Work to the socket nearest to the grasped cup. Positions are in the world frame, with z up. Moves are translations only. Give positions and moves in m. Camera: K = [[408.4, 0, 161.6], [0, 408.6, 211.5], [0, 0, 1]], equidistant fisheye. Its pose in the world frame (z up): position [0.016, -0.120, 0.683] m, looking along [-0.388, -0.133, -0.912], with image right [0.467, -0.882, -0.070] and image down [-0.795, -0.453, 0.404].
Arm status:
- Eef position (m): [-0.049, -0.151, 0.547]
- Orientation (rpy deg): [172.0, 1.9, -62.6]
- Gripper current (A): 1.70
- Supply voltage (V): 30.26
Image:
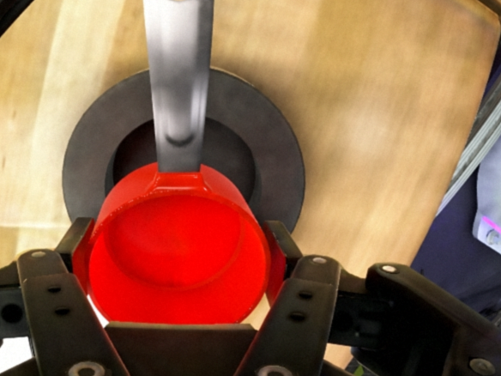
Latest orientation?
[172.0, 1.9, -62.6]
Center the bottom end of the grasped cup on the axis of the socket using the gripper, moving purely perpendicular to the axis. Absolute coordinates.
[-0.037, -0.148, 0.547]
